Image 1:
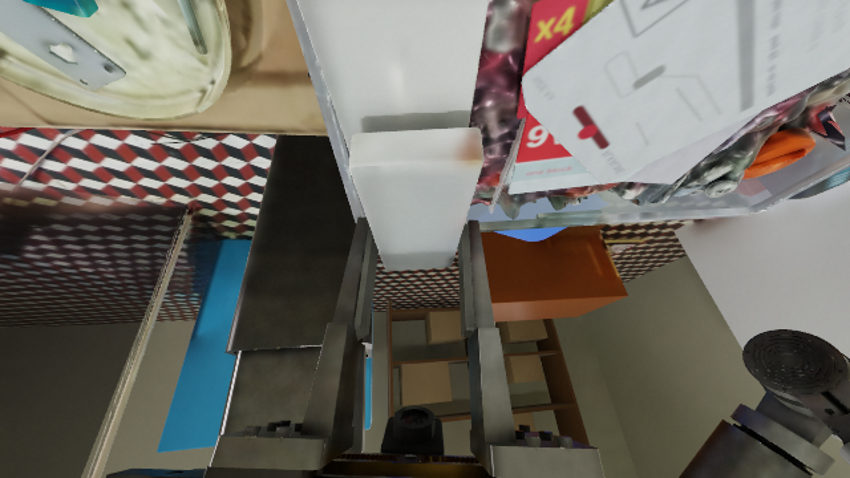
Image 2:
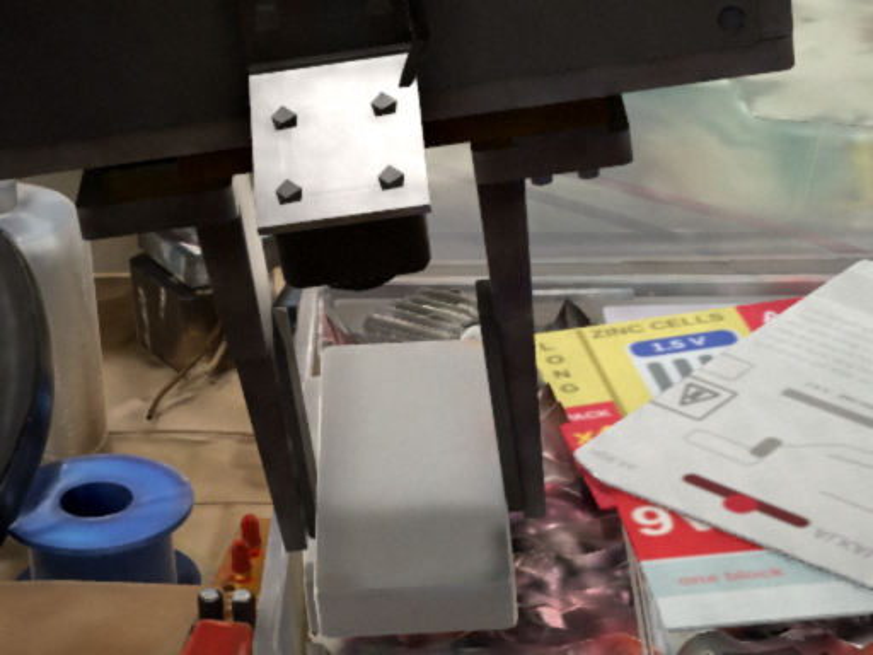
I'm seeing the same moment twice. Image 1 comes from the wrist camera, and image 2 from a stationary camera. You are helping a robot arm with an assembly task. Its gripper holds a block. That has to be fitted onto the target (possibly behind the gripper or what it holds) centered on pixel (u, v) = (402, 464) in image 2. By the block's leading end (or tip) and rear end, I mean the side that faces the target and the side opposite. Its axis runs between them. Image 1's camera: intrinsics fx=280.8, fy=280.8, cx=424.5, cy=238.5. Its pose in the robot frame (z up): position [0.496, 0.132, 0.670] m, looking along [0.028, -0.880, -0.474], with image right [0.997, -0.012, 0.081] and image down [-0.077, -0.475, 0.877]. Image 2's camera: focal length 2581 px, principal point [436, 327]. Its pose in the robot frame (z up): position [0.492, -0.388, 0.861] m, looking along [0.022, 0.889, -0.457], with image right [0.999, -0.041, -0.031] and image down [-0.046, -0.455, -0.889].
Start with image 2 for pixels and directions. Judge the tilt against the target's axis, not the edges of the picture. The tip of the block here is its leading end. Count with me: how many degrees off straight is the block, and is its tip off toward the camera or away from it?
4 degrees, away from the camera.
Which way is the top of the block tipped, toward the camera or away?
toward
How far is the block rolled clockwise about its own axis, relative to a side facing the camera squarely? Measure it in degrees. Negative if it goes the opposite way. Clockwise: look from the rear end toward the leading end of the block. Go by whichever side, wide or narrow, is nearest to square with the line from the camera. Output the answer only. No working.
1
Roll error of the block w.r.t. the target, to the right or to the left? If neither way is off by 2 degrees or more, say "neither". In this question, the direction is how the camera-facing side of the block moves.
neither
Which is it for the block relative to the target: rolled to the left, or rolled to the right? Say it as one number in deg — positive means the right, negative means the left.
-1
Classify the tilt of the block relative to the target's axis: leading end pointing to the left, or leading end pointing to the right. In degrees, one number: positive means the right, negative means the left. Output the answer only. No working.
0
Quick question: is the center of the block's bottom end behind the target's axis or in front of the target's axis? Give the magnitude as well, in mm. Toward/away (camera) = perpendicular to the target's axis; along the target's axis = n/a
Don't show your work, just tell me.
30.1 mm in front
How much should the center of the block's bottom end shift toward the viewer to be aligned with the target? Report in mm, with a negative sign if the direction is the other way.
-30.1
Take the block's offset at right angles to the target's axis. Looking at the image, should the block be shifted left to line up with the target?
Yes
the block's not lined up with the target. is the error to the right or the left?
to the right
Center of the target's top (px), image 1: [406, 134]
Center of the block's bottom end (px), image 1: [417, 210]
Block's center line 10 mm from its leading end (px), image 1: [419, 233]
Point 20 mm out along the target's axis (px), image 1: [410, 182]
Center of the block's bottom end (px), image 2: [414, 499]
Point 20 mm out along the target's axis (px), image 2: [398, 377]
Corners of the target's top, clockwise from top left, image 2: [300, 372], [492, 363], [519, 571], [298, 582]
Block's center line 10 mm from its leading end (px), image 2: [412, 455]
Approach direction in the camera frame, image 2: [0.03, 0.89, 0.46]
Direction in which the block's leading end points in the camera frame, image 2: [0.04, 0.86, 0.51]
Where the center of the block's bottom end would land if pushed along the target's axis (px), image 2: [416, 542]
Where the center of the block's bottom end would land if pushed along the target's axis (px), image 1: [416, 191]
